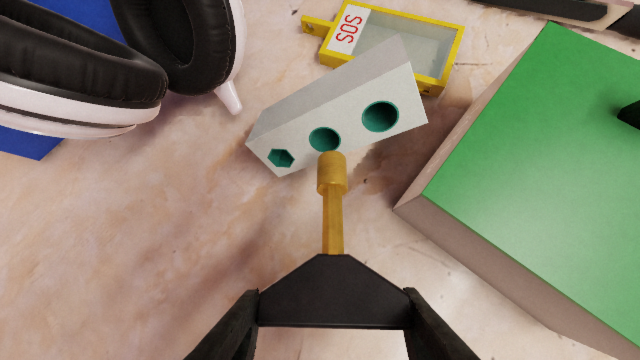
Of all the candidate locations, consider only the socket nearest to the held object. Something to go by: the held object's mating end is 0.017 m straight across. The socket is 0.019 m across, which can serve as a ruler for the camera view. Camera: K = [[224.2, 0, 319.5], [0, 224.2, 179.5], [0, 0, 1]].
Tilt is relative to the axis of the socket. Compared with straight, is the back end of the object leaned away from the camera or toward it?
Away from the camera
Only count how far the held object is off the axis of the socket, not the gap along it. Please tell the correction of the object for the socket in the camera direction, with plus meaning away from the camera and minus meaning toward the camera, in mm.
+2 mm
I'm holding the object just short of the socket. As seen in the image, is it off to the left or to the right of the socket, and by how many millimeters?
To the right, 6 mm
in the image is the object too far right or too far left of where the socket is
too far right
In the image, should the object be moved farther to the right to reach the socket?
No
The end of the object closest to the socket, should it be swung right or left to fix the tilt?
It should be swung right.
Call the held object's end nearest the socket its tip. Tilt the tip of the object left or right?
Right
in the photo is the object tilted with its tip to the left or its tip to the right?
left
